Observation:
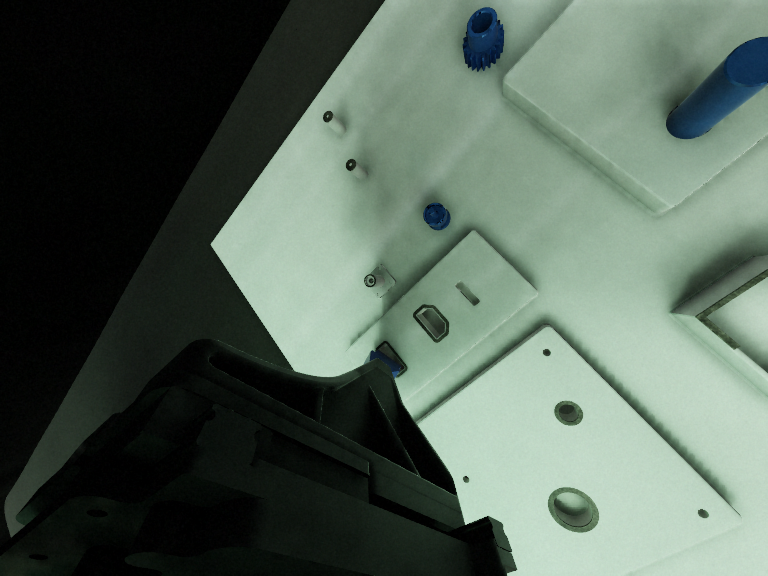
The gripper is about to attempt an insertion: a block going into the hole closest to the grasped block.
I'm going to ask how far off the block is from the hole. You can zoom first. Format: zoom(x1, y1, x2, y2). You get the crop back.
zoom(330, 310, 430, 410)
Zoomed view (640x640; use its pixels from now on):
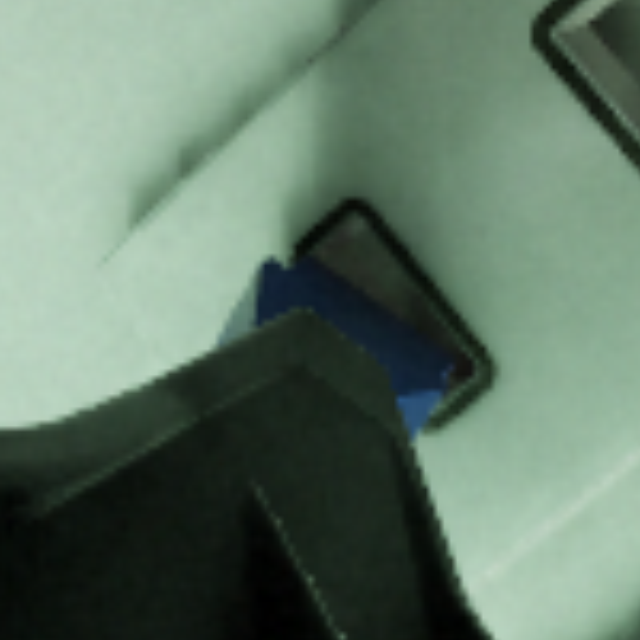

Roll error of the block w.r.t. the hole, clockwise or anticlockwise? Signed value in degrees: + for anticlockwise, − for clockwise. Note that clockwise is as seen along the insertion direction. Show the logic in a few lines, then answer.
Across its leading end, its midline runs from (292, 279) to (442, 384)
Matched to the hole, that would run from (308, 260) to (426, 403)
So it's rolled about 17° anticlockwise
Final answer: 17

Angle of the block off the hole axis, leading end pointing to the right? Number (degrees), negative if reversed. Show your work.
Leading end at (366, 331)
10 mm back along its center line: (331, 360)
If it were straight, that would be at (327, 356)
The difference has a component of 4.1 px to the right
At about 9.69 px/mm, that's 4.1 / 9.69 = 0.4 mm
Its tail end leans asin(0.4 / 10) = 2° that way, so its leading end points to the left
Final answer: -2

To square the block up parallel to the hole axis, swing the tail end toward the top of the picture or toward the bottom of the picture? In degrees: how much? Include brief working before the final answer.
Leading end at (366, 331)
10 mm back along its center line: (331, 360)
If it were straight, that would be at (327, 356)
The difference has a component of 4.2 px toward the bottom of the picture
At about 10.46 px/mm, that's 4.2 / 10.46 = 0.4 mm
Its tail end leans asin(0.4 / 10) = 2° that way, so its leading end points toward the top of the picture
Final answer: Up, 2°

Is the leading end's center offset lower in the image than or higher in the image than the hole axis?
Lower
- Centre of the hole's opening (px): (390, 314)
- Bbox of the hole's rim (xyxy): [307, 217, 475, 412]
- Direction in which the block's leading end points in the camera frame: [0.34, -0.04, 0.94]
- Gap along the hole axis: 1.3 mm
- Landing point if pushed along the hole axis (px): (371, 328)
